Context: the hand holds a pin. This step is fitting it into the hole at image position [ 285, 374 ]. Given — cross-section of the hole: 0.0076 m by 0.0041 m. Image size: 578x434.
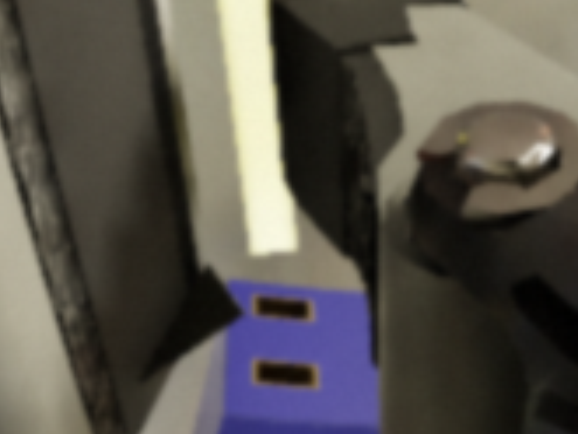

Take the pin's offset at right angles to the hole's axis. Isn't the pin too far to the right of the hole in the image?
No
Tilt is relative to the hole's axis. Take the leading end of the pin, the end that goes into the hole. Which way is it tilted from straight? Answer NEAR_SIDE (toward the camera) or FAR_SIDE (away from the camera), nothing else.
FAR_SIDE
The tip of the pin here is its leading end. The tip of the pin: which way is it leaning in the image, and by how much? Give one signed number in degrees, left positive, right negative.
-14°
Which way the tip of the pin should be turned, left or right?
It should be turned to the left.
